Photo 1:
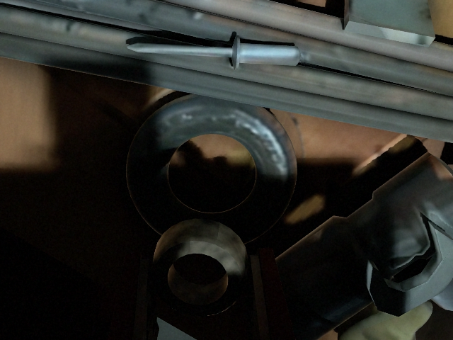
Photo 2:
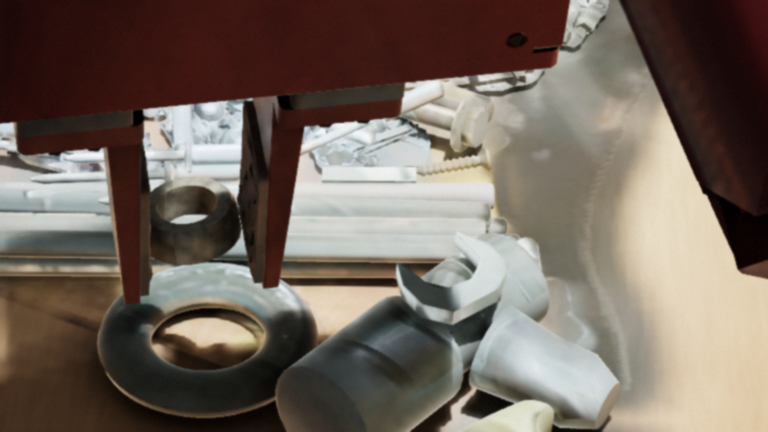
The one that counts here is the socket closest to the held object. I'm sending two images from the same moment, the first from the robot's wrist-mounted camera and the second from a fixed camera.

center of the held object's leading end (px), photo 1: (201, 260)
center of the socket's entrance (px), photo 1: (212, 181)
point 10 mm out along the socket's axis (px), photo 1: (212, 196)
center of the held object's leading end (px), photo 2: (191, 233)
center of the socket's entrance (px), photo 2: (207, 323)
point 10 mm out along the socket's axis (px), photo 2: (205, 290)
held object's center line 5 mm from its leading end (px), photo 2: (188, 215)
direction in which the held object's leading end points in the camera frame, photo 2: [0.09, 0.78, 0.62]
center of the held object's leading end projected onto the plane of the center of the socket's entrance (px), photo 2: (197, 342)
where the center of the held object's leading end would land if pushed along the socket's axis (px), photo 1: (201, 200)

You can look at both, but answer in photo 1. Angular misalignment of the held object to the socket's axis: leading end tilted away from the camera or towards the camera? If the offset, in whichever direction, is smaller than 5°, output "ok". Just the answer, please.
ok

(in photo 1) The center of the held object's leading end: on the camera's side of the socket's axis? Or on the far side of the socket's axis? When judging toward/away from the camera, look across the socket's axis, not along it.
far side

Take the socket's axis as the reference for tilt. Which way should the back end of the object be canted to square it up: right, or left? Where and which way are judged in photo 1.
It should be canted right.

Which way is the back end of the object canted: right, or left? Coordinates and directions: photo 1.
It's canted left.
